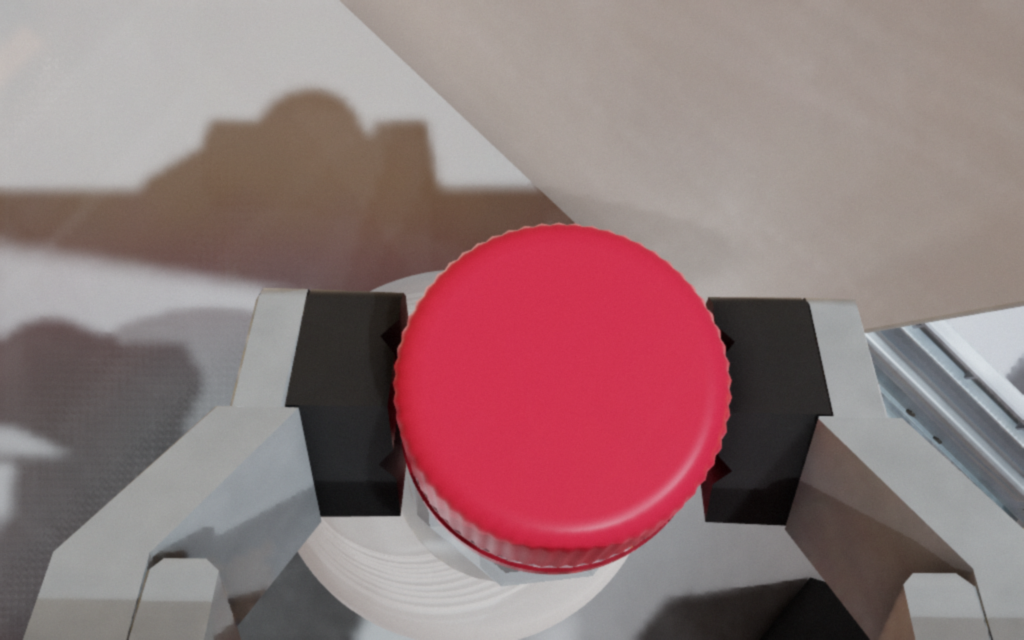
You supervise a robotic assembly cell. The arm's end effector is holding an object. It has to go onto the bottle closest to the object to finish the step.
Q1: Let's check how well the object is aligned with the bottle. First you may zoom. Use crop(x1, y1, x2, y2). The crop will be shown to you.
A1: crop(240, 70, 740, 570)
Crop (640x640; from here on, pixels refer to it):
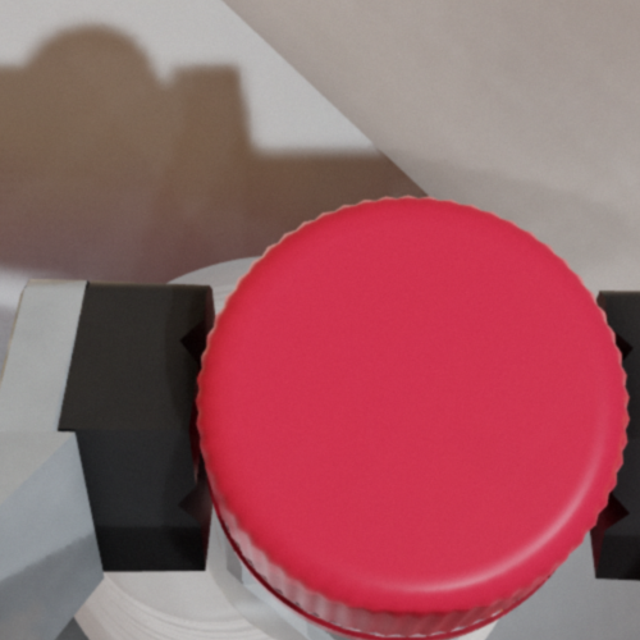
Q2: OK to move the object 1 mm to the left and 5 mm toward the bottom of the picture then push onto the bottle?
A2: No. Swing the object's rear end 8° to the right and 11° toward the bottom of the picture, pivoting on its leading end. Then make that move, and guide it straight on.
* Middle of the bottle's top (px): (380, 510)
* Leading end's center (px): (398, 451)
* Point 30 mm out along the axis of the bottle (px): (460, 526)
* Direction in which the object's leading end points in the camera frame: [-0.02, 0.27, 0.96]
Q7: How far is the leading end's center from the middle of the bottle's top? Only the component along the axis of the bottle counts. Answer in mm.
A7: Unclear from nearly end-on: roughly 2 to 16 mm. A look from the side would settle it.
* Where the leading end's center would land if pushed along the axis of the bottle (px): (389, 451)
